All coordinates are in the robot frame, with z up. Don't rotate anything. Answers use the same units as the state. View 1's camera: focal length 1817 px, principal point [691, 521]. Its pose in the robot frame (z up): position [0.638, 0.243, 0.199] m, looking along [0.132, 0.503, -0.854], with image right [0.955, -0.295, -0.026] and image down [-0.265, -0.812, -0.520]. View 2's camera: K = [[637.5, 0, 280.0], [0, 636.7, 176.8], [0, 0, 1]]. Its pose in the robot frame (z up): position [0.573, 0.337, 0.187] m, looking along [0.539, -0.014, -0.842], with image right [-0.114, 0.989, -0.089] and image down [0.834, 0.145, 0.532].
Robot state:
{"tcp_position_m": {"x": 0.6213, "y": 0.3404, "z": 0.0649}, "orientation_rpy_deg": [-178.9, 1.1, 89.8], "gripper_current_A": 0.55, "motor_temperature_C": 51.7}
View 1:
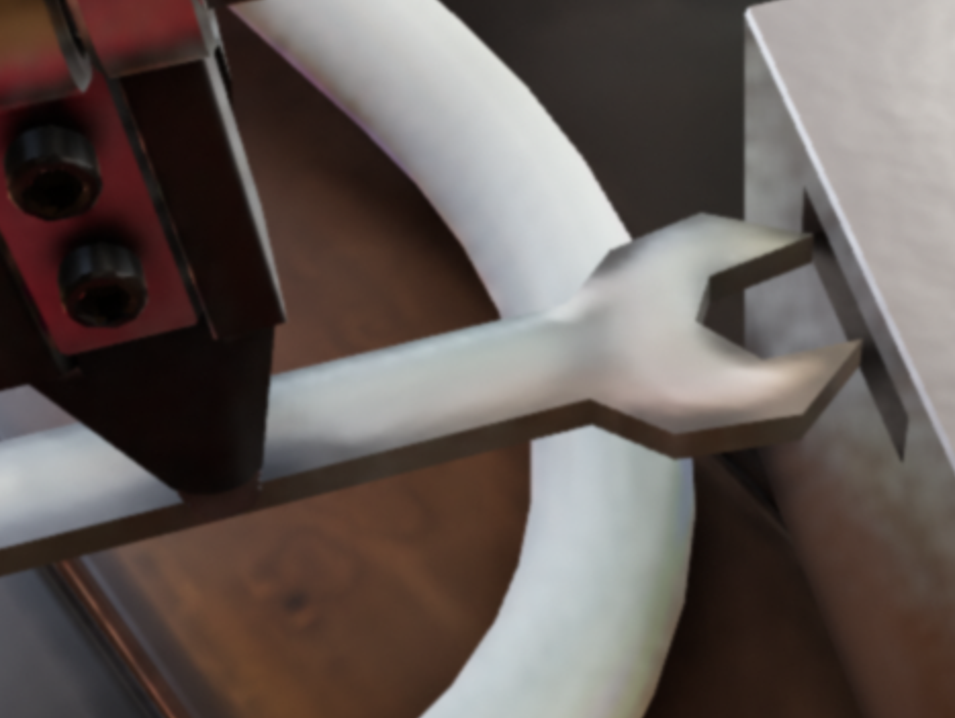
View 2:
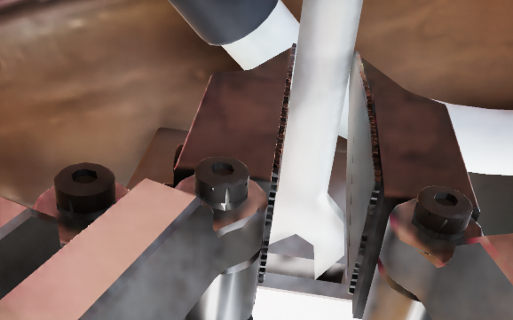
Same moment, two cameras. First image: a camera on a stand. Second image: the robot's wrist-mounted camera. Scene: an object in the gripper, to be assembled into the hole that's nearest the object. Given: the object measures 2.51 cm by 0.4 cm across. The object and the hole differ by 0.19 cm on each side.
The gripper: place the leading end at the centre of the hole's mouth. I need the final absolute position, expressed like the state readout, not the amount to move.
{"x": 0.6229, "y": 0.3406, "z": 0.0609}
